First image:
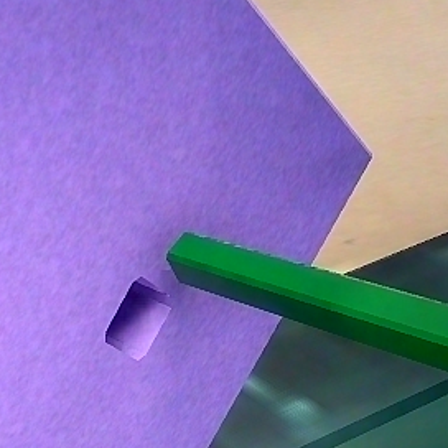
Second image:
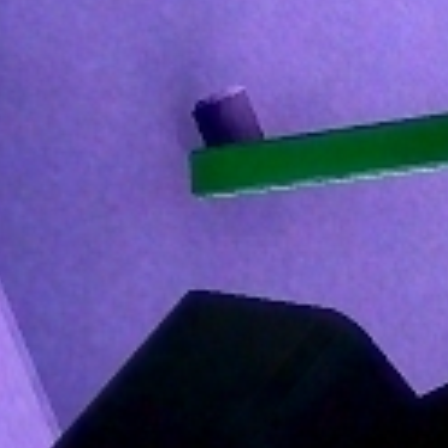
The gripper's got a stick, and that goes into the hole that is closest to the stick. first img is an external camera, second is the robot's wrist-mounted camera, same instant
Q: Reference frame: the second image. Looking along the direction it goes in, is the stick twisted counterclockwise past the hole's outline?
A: No.
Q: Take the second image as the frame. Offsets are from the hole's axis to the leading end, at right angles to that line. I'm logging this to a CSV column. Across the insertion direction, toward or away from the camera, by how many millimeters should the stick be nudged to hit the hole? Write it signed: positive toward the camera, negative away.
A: -8.5
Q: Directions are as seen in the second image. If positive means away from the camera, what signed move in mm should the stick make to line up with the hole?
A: +8.5 mm
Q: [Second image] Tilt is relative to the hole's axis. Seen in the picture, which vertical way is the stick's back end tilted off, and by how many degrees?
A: Down, 8°
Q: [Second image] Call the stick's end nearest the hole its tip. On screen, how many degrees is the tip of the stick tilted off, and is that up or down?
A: 8°, up
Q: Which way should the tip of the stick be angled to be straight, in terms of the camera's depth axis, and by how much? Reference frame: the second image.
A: Toward the camera, 2°
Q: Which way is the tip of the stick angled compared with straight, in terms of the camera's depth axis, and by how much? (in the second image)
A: Away from the camera, 2°
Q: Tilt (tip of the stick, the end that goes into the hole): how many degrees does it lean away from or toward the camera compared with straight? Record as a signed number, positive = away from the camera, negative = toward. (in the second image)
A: 2°
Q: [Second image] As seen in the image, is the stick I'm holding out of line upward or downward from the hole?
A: downward
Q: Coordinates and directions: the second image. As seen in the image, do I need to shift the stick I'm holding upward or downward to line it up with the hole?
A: upward
